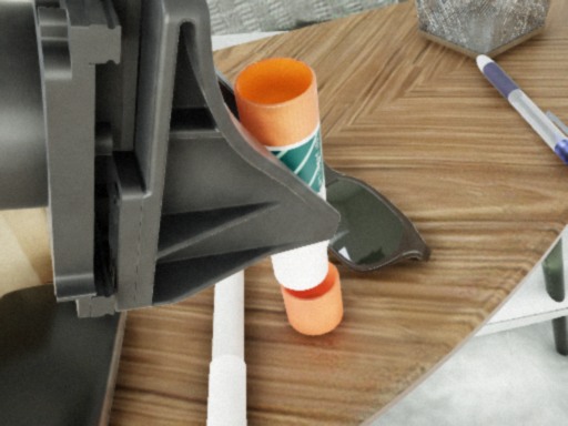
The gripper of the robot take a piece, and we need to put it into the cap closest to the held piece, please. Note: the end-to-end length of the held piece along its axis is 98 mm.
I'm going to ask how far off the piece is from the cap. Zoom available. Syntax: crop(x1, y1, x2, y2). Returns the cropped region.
crop(130, 100, 390, 360)
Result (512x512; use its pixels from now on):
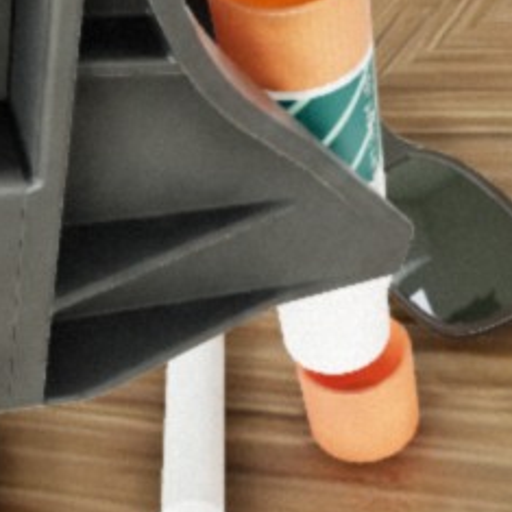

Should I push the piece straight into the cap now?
No. Swing the piece's top 7 degrees farther from the camera, pivoting on its lower end. Move the piece 3 mm right and 3 mm farther from the camera. Then slide it straight in.
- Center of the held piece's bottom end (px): (336, 330)
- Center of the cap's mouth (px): (352, 350)
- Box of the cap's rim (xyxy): [300, 312, 405, 391]
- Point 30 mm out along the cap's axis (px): (335, 254)
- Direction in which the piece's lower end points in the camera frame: [0.11, 0.67, 0.73]
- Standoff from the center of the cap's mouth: 11 mm
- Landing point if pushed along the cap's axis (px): (342, 362)
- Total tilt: 7 degrees
